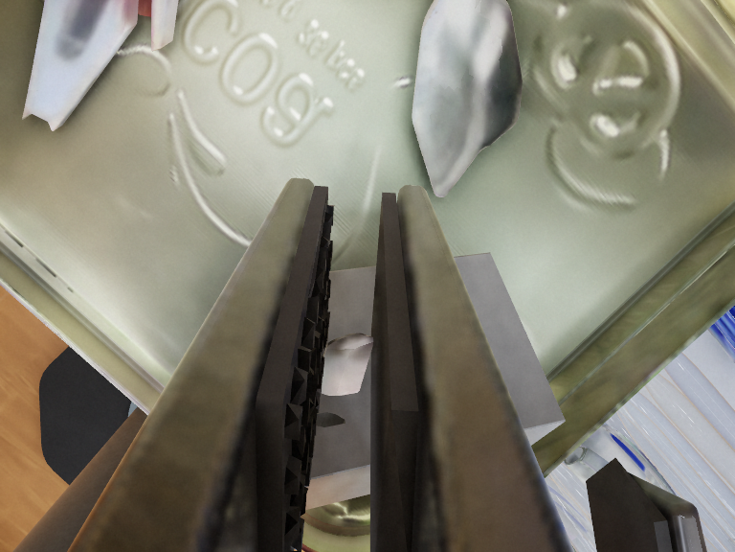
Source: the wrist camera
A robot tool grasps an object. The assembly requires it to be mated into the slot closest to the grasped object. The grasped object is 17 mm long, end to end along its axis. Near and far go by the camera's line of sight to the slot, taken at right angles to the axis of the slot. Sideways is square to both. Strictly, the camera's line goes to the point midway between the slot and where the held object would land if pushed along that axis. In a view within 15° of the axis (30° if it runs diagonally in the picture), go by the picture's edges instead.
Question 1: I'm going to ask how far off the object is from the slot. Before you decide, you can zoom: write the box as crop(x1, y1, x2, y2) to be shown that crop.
crop(160, 300, 390, 530)
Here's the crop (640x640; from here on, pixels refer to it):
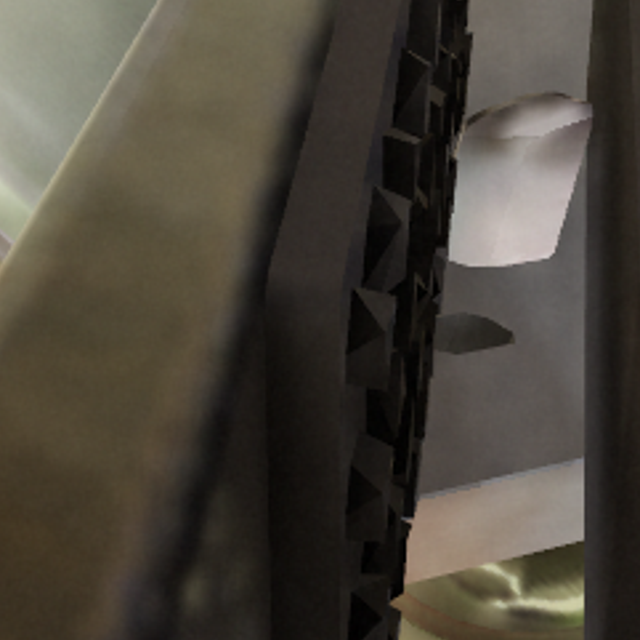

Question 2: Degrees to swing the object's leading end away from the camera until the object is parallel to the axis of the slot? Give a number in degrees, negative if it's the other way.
5

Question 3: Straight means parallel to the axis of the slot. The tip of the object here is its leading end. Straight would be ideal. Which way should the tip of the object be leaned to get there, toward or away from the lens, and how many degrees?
Away from the lens, 5°

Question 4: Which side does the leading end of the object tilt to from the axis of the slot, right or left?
Right

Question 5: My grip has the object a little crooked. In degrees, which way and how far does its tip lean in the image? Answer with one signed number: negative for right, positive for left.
-3°

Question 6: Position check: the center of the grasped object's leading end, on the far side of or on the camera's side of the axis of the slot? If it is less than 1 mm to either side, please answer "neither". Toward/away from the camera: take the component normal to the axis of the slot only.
Camera's side

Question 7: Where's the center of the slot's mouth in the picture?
(459, 333)

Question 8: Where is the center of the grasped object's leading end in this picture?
(489, 258)

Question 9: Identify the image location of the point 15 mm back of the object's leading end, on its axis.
(530, 121)

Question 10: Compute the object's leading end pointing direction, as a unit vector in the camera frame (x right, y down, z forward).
[-0.18, 0.62, 0.76]

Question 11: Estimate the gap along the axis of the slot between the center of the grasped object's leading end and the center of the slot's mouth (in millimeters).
30.2 mm

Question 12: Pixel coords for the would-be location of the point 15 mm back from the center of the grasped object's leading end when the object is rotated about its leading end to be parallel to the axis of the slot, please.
(536, 148)

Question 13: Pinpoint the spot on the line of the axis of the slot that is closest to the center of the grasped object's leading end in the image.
(531, 165)

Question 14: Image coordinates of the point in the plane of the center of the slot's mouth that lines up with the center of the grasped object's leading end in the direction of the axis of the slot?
(424, 413)
